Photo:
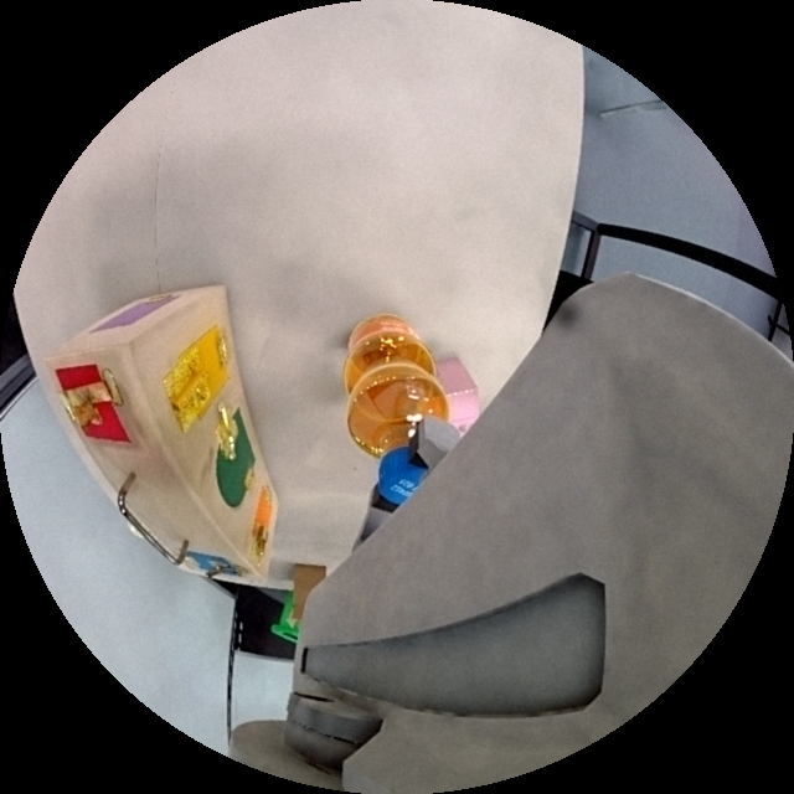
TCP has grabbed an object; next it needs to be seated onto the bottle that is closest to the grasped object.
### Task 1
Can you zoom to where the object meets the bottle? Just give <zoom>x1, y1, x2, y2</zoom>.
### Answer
<zoom>330, 410, 460, 540</zoom>
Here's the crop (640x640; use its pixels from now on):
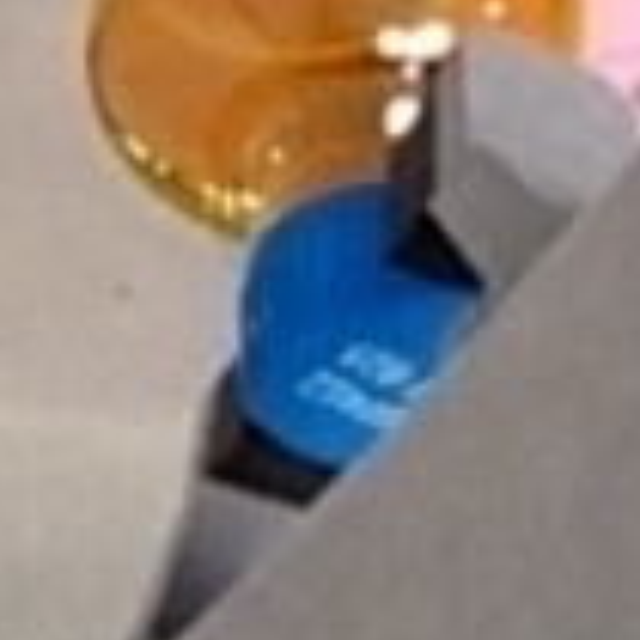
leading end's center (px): [388, 276]
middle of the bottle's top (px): [378, 243]
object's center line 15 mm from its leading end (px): [395, 403]
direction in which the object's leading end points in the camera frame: [-0.01, -0.57, 0.82]
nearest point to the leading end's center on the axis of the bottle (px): [384, 275]
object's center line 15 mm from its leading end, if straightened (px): [414, 401]
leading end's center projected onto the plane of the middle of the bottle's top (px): [381, 244]

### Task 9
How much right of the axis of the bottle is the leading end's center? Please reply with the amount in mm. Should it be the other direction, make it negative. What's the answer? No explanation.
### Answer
0.3

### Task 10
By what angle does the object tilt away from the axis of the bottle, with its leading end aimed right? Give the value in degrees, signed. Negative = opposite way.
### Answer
6

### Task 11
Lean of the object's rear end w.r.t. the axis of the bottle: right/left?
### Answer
left
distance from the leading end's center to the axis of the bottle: 0.4 mm
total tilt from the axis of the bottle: 6°
